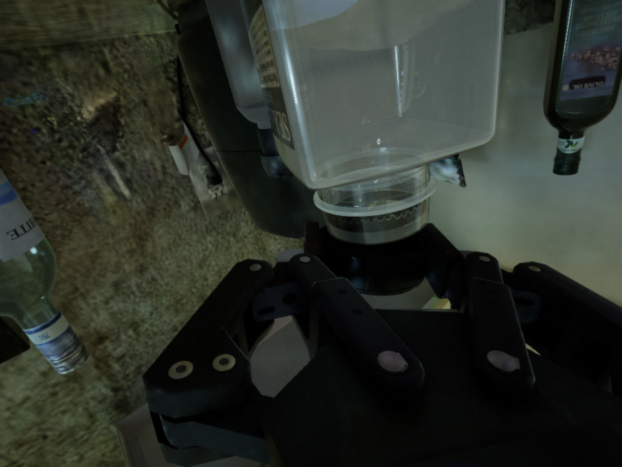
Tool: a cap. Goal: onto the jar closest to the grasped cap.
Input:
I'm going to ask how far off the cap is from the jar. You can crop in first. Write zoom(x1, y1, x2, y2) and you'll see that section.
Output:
zoom(250, 130, 470, 350)
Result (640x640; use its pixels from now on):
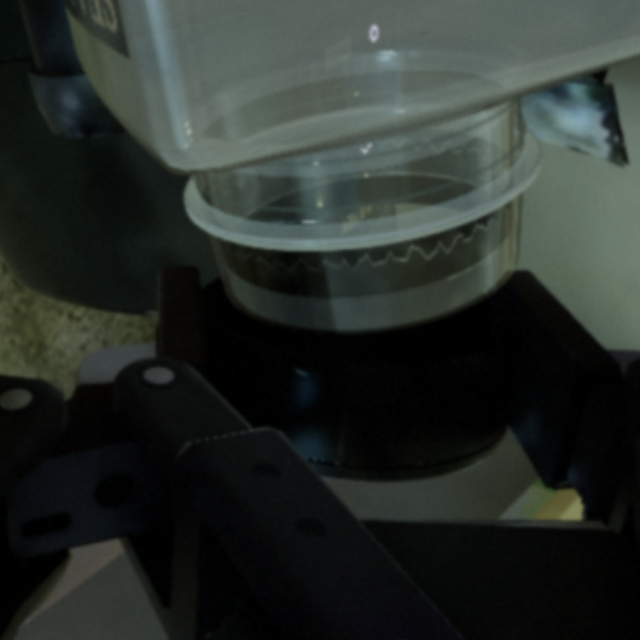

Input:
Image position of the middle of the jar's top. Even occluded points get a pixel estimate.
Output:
(365, 259)

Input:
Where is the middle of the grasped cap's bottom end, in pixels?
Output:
(354, 305)

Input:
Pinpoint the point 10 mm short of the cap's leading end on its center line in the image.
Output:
(349, 359)

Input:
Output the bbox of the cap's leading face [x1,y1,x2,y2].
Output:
[195, 260, 522, 367]

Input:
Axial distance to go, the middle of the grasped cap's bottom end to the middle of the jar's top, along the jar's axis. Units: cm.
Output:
0.8 cm

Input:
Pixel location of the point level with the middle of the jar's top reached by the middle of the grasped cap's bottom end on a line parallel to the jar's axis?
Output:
(349, 263)

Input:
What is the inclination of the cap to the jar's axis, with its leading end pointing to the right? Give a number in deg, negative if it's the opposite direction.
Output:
11

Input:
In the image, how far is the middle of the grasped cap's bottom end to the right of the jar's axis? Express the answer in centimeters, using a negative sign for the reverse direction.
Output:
-0.3

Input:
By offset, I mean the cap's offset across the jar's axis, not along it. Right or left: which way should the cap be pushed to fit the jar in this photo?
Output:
It should be pushed to the right.

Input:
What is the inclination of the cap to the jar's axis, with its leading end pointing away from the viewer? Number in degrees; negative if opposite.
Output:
10
